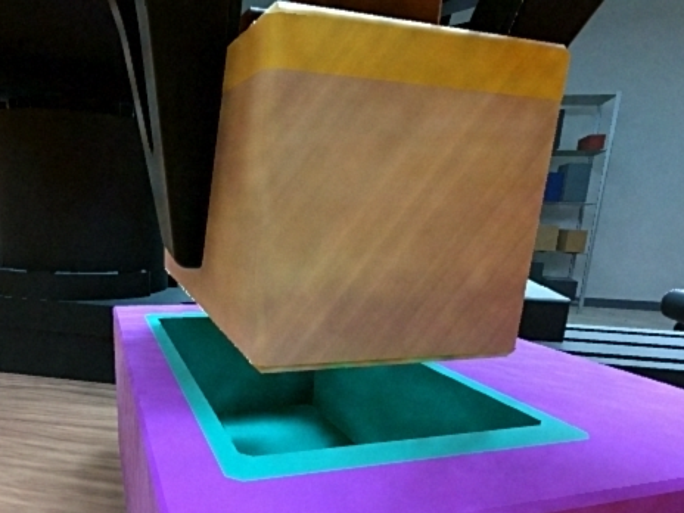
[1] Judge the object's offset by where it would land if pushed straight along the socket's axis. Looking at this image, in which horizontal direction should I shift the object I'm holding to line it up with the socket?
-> To the right.

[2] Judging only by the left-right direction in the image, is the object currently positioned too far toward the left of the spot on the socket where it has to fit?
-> Yes

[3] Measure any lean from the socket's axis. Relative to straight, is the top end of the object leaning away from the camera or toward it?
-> It leans 2 degrees toward the camera.
